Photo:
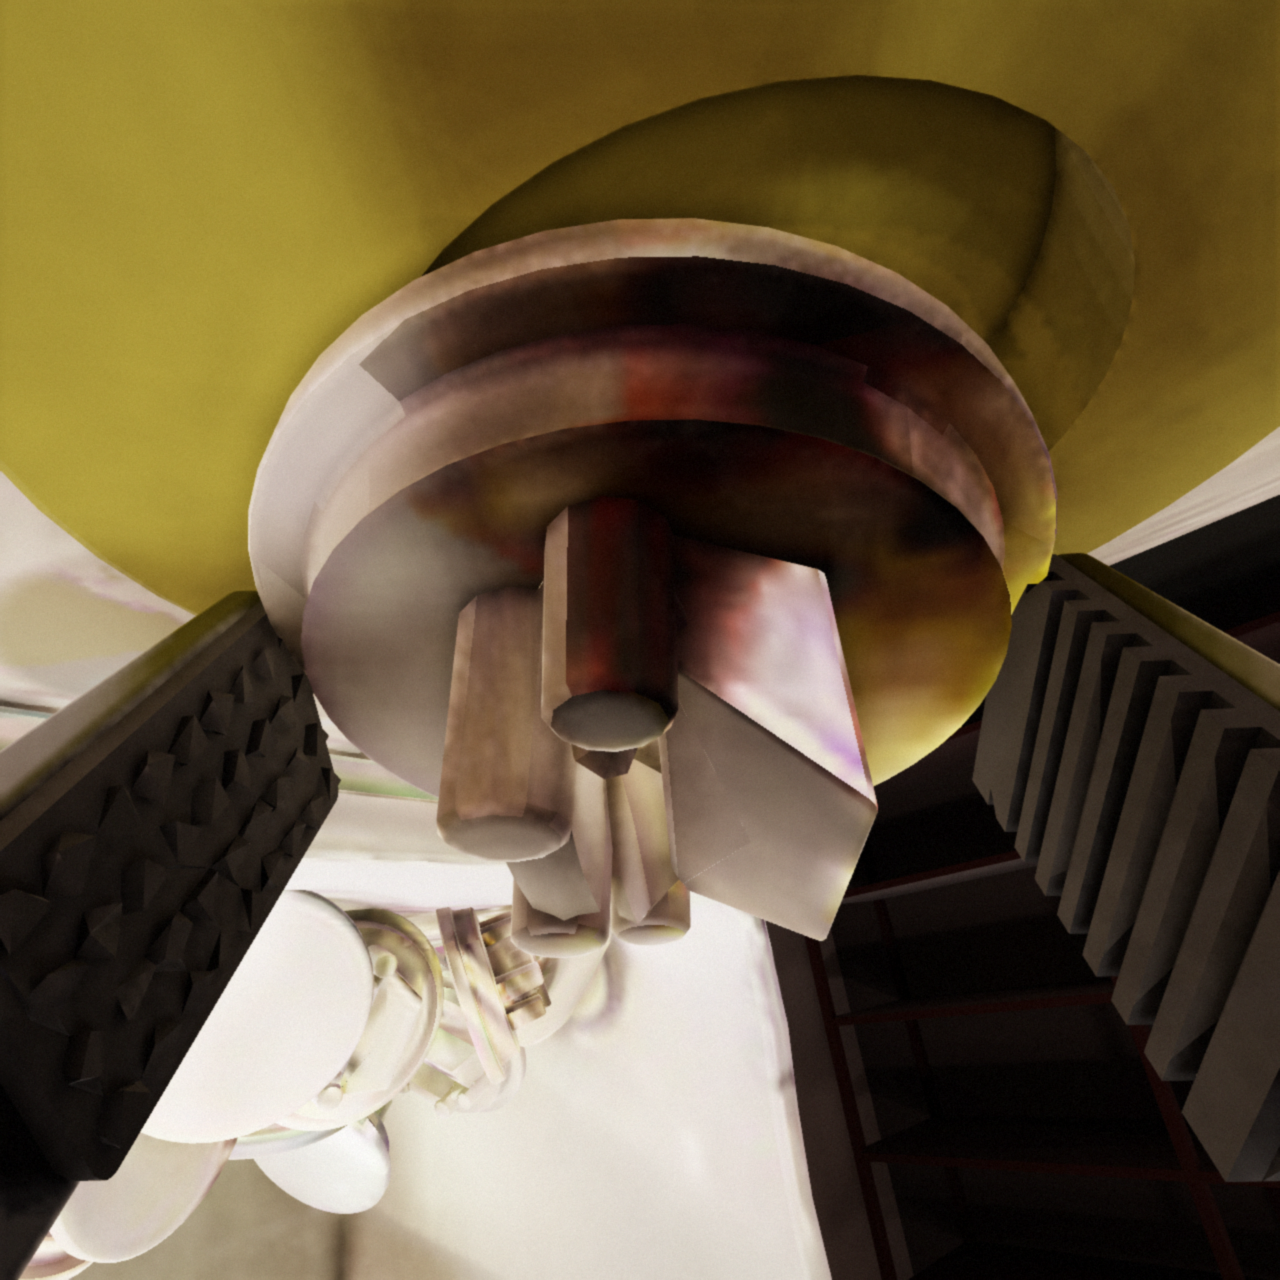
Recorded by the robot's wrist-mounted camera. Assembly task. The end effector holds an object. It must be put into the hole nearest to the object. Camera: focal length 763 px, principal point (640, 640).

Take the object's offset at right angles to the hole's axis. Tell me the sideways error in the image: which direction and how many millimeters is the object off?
Left, 11 mm
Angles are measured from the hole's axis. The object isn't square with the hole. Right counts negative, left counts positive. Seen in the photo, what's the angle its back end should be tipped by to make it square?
-5°
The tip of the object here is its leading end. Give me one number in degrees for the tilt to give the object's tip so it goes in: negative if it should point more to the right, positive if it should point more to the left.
+5°
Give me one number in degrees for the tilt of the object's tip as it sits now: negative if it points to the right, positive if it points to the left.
-5°
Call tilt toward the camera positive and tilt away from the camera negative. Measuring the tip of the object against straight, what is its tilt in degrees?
-15°
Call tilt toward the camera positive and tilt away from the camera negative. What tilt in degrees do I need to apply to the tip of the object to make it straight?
+15°
